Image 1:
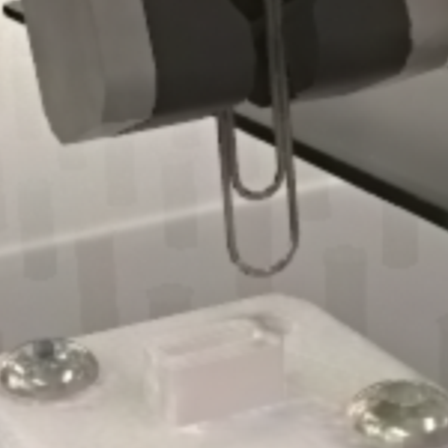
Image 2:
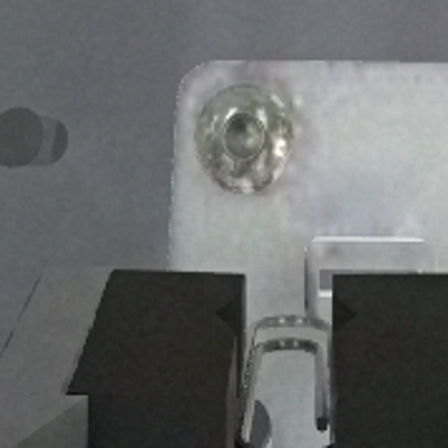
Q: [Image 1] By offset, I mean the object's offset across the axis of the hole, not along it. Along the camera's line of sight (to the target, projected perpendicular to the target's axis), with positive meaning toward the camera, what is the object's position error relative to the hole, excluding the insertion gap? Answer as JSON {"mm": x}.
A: {"mm": -5.6}
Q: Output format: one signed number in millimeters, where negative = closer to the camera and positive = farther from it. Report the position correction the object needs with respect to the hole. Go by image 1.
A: -5.6
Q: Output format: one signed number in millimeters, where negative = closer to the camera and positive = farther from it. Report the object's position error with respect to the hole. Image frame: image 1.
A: 5.6
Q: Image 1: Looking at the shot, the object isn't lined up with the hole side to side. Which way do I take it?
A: Left
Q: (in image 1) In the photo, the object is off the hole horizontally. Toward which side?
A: The right side
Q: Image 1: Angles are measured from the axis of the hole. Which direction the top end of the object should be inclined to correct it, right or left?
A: It should be inclined to the right.
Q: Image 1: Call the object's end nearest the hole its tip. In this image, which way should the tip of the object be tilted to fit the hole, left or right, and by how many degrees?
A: Left, 2 degrees
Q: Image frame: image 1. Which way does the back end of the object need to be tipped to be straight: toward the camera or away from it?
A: The back end needs to be tipped toward the camera.
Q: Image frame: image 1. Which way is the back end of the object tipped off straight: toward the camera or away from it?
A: The back end is tipped away from the camera.
